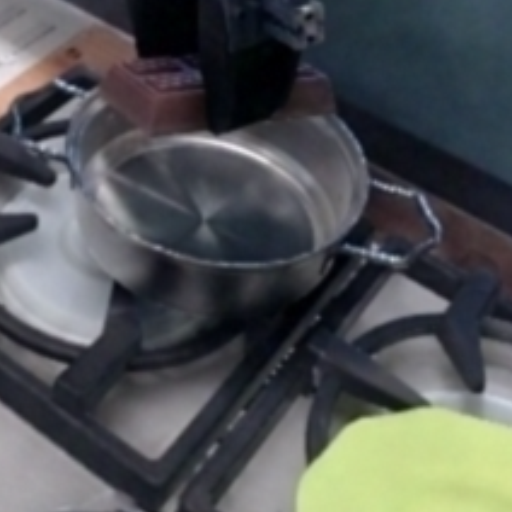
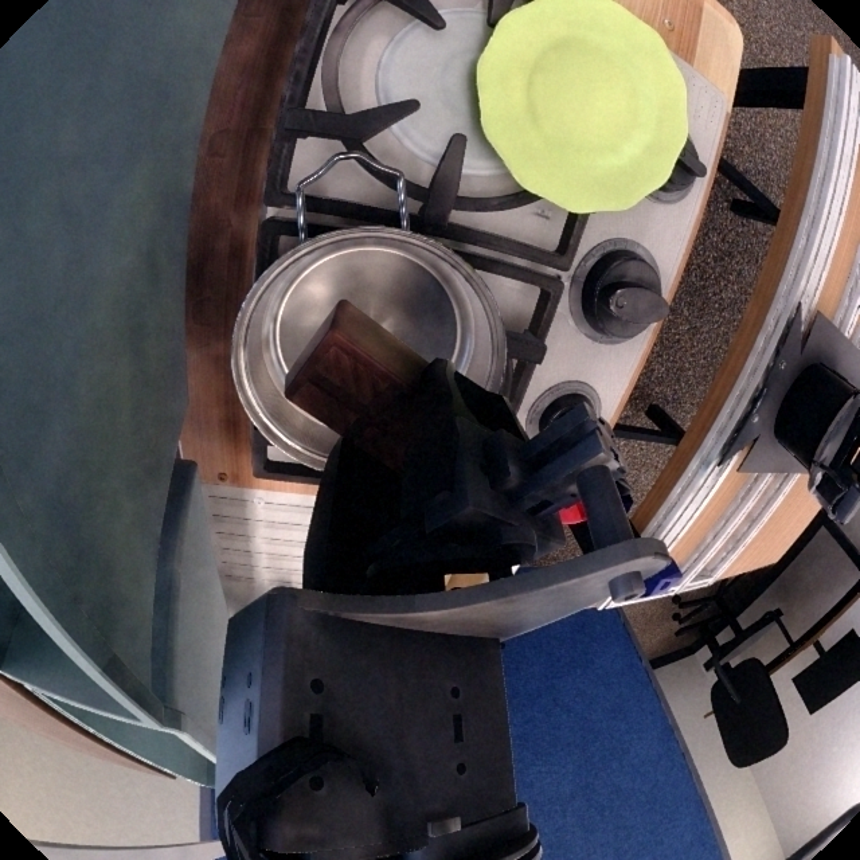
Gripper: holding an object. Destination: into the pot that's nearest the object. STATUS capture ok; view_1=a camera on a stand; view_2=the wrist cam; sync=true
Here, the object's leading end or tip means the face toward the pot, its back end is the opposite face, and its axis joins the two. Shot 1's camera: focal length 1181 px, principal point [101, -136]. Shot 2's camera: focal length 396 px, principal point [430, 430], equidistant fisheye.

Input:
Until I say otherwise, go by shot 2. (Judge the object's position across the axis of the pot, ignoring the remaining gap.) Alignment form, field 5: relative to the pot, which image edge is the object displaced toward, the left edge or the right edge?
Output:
Right edge

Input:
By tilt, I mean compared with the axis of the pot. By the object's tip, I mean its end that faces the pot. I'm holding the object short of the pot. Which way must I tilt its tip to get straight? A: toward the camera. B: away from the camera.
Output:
B

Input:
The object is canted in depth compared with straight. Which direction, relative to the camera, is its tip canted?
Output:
Toward the camera

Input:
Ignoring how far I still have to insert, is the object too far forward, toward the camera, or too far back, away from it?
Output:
It's too far back.

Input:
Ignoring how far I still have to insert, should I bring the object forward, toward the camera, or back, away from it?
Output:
I should bring it forward.

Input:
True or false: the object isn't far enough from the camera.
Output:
False

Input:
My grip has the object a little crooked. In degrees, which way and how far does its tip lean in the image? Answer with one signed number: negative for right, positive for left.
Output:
-16°

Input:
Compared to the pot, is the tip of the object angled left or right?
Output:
Right.
